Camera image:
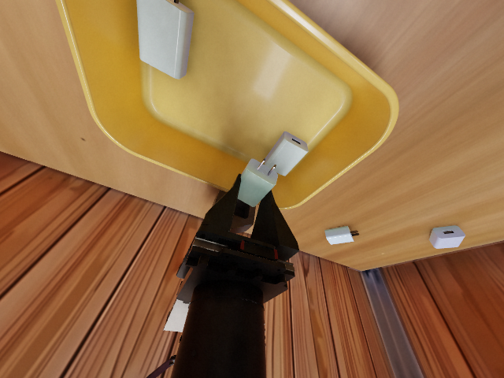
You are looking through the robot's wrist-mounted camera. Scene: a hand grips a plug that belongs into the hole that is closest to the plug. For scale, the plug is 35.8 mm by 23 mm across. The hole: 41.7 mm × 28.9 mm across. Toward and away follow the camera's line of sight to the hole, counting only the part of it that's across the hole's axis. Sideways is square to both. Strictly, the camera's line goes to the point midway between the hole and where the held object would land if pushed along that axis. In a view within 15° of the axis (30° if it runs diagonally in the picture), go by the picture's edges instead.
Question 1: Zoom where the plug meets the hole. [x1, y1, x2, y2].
[190, 140, 310, 260]
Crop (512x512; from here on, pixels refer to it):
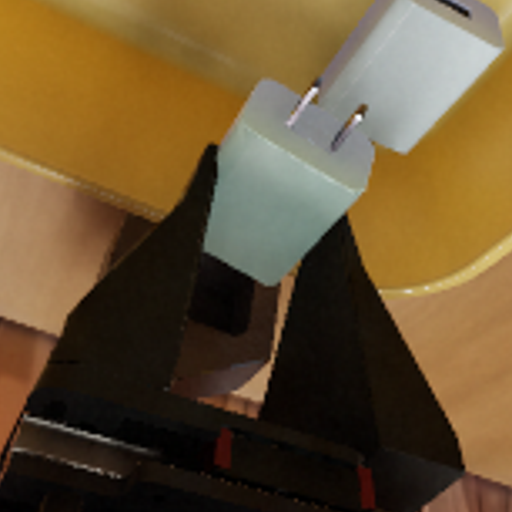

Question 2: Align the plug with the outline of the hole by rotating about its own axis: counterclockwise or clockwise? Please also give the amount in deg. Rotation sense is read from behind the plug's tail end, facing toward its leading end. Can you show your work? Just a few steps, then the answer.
Across its leading end, its midline runs from [183, 205] to [285, 263]
Matched to the hole, that would run from [180, 212] to [287, 255]
So it's rolled about 10° clockwise
=> Counterclockwise, 10 degrees

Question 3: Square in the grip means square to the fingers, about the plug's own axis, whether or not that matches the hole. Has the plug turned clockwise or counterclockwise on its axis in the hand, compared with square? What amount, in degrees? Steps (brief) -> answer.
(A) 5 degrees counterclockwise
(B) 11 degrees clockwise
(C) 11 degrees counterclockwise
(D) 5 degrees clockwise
Across its leading end, its midline runs from [183, 205] to [285, 263]
Square in the fingers, that would run from [180, 213] to [287, 254]
So it's rolled about 11° clockwise
=> B

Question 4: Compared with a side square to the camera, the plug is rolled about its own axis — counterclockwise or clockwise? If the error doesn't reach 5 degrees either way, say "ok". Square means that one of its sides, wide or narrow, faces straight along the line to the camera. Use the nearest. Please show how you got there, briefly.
Across its leading end, its midline runs from [183, 205] to [285, 263]
Square to the camera, that would run from [188, 198] to [282, 270]
So it's rolled about 11° counterclockwise
=> Counterclockwise

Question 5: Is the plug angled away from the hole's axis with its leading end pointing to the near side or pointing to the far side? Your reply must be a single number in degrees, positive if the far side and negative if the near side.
0
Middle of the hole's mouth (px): [198, 284]
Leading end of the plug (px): [235, 234]
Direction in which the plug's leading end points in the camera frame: [-0.44, 0.56, 0.70]
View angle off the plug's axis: 42 degrees
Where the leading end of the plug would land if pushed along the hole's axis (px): [190, 293]
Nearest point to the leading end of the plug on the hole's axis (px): [242, 225]
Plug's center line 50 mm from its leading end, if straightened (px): [316, 126]
